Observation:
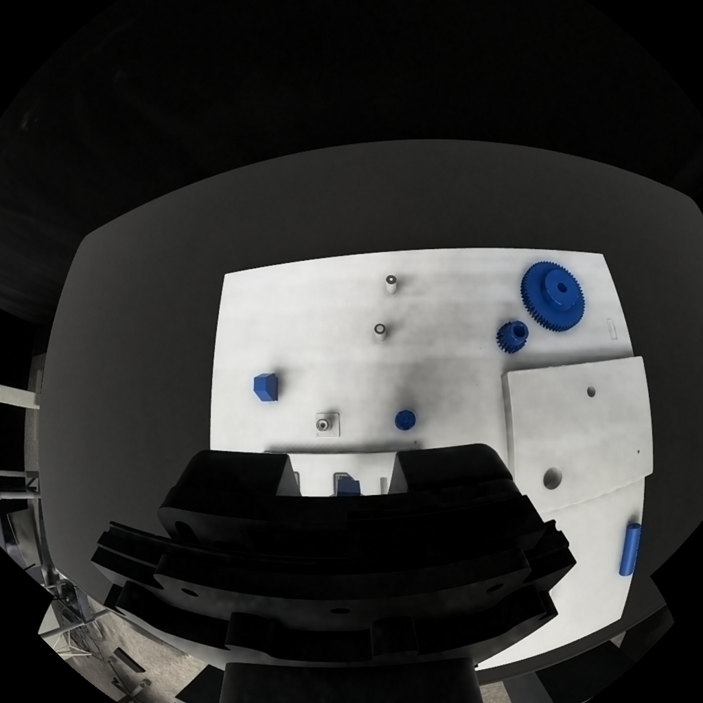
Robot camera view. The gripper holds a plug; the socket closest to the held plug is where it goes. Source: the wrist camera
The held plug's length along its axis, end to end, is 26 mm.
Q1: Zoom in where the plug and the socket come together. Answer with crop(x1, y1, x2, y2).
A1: crop(320, 420, 420, 520)
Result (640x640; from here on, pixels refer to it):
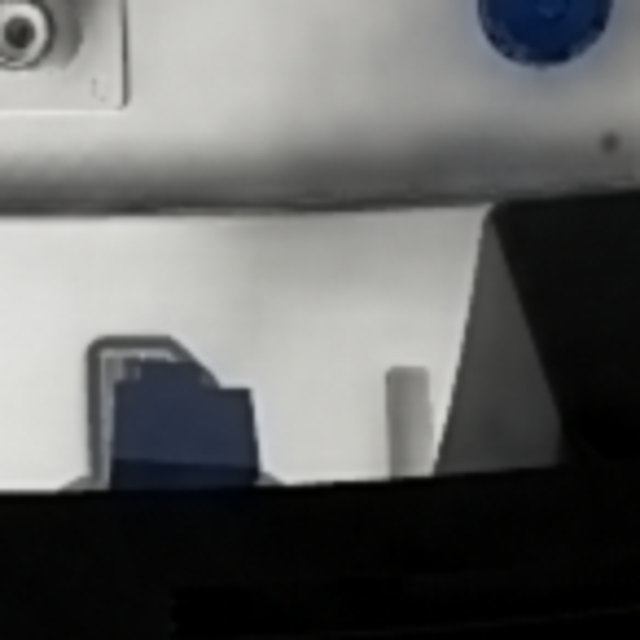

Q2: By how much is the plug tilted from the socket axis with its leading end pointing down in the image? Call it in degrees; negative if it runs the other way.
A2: -15

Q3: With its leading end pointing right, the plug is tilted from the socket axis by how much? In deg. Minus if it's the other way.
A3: -9

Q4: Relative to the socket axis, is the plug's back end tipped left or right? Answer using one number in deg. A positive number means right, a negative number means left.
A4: 9

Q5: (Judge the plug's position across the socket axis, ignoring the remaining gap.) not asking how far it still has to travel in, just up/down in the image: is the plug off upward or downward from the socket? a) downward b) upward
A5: b

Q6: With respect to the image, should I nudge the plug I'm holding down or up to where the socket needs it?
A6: down

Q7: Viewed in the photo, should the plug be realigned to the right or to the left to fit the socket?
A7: Left

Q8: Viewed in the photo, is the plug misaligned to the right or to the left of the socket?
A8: Right
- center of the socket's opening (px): (150, 440)
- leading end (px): (173, 438)
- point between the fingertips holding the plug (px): (167, 514)
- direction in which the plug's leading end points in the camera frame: [-0.03, 0.01, 1.00]
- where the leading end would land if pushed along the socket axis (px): (205, 397)
